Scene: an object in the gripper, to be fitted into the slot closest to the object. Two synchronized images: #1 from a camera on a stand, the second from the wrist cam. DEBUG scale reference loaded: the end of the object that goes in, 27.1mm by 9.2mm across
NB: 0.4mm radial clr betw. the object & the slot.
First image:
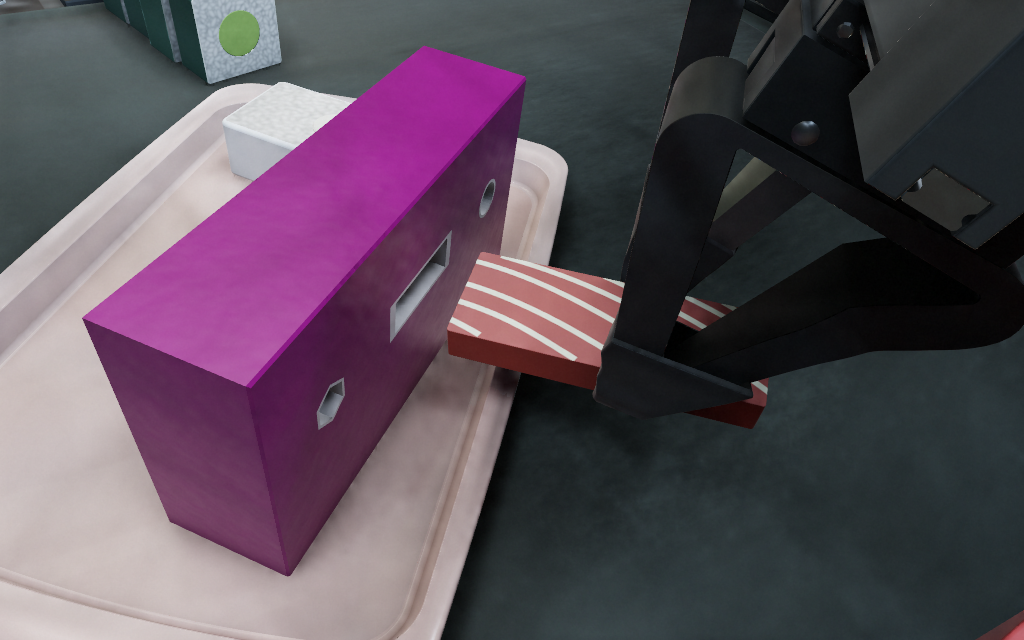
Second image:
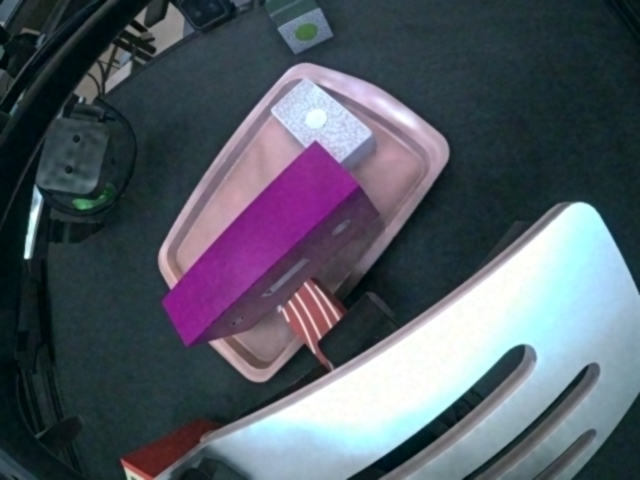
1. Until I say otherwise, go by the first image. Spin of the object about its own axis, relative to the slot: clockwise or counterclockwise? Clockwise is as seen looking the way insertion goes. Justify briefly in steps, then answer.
Across its leading end, its midline runs from x=445, y=342 to x=480, y=263
Matched to the slot, that would run from x=445, y=338 to x=480, y=267
So it's rolled about 6° counterclockwise
=> Counterclockwise

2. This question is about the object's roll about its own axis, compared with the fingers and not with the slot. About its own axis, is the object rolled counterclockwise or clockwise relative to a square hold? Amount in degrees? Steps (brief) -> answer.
Across its leading end, its midline runs from x=445, y=342 to x=480, y=263
Square in the fingers, that would run from x=445, y=338 to x=480, y=267
So it's rolled about 6° counterclockwise
=> 6 degrees counterclockwise

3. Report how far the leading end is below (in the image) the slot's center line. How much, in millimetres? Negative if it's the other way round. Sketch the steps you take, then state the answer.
Leading end at x=463, y=301, slot at x=422, y=283
Gap along the axis ≈ 11.4 mm
Pushed straight in, it lands at x=421, y=285
Its miss has a component of 1.5 px down in the image
Scale that way ≈ 4.03 px/mm
Offset = 1.5 / 4.03 = 0.4 mm
=> 0.4

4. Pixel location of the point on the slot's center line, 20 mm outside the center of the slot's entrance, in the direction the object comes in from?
x=496, y=311

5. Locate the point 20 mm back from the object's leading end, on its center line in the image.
x=542, y=319

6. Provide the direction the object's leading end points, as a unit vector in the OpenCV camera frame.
[-0.96, -0.23, 0.16]

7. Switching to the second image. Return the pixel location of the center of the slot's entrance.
x=285, y=278

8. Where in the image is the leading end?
x=297, y=294

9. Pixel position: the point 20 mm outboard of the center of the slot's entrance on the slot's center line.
x=306, y=306

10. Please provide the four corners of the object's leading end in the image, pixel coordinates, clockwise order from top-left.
x=308, y=277, x=316, y=276, x=287, y=309, x=278, y=311

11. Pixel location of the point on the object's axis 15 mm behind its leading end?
x=315, y=314

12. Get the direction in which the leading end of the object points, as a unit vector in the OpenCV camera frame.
[-0.64, -0.66, 0.38]

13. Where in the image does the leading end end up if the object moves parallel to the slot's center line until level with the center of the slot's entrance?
x=285, y=278
